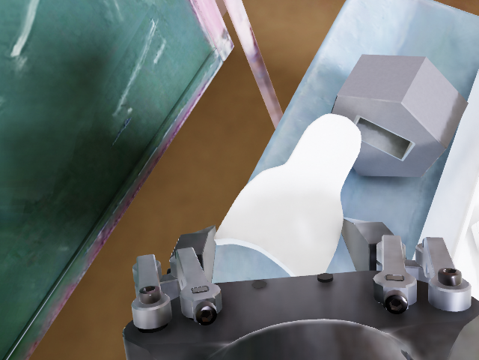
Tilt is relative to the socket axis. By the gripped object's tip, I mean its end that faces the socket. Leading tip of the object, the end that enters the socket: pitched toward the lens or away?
Toward the lens

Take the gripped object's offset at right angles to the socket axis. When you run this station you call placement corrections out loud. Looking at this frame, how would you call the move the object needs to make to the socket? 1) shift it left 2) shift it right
2

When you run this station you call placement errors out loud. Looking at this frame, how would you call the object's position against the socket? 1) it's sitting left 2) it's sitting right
1
